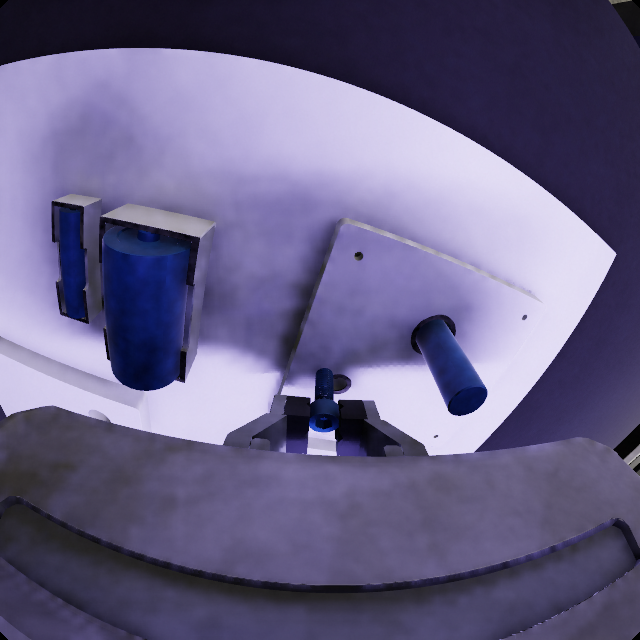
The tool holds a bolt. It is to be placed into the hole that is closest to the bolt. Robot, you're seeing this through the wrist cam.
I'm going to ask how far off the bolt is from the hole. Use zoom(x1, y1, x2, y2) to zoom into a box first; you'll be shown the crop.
zoom(270, 340, 370, 440)
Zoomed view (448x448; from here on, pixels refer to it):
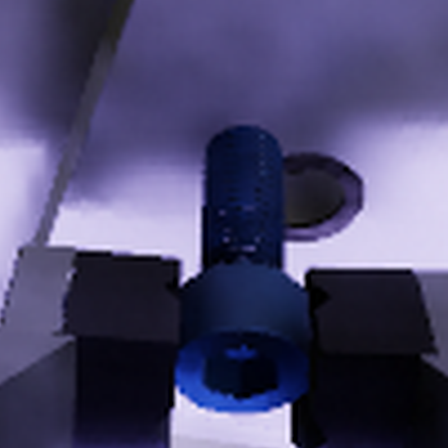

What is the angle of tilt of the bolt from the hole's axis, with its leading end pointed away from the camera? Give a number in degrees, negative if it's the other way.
-1

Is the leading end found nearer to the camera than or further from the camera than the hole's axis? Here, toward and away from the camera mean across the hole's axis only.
Nearer

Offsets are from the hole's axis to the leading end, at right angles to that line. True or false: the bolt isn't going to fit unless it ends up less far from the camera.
False

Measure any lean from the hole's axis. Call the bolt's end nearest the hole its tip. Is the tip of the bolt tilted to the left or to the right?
The tip is tilted to the right.

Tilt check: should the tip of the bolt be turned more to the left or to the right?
left

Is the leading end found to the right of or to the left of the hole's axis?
Left
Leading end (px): (244, 154)
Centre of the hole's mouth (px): (302, 199)
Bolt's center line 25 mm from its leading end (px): (241, 348)
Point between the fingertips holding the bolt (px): (237, 317)
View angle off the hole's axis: 45 degrees
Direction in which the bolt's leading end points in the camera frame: [0.02, -0.55, 0.84]
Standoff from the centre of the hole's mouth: 0.001 m
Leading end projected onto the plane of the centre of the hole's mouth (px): (243, 150)
